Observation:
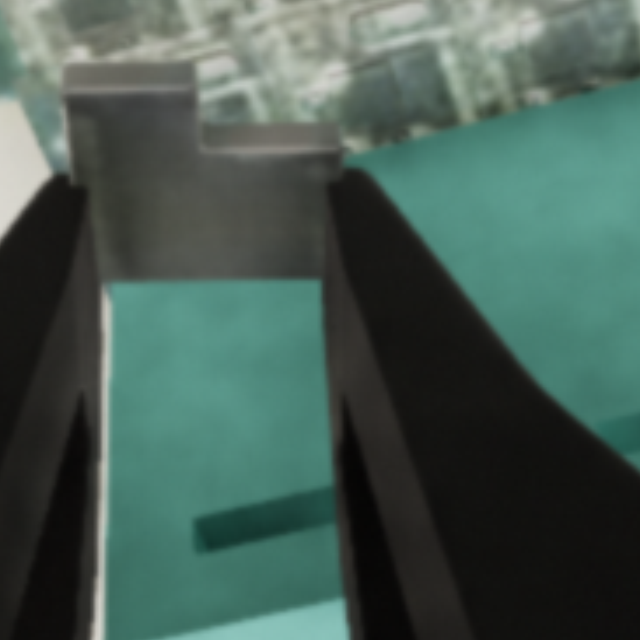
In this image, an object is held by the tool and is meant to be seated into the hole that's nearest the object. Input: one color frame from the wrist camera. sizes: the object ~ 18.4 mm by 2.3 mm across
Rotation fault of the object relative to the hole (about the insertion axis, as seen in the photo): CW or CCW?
CW
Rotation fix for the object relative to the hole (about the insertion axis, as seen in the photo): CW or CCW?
CCW
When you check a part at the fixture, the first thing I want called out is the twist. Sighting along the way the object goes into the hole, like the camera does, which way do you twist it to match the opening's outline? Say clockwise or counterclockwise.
counterclockwise
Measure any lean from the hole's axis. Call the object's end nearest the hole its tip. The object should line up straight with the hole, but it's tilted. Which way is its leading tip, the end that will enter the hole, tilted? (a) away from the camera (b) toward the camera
a
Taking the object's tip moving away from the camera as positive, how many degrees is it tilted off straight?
14.5°
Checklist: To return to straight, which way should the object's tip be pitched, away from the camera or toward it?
The tip should be pitched 14.5° toward the camera.
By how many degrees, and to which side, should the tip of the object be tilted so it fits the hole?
11.7° to the right
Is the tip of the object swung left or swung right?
It's swung left.
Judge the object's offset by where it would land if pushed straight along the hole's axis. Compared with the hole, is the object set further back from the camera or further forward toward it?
Further forward
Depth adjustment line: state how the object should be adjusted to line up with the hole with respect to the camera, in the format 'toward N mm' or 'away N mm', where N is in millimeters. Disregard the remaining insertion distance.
away 1.7 mm
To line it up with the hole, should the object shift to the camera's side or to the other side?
the other side
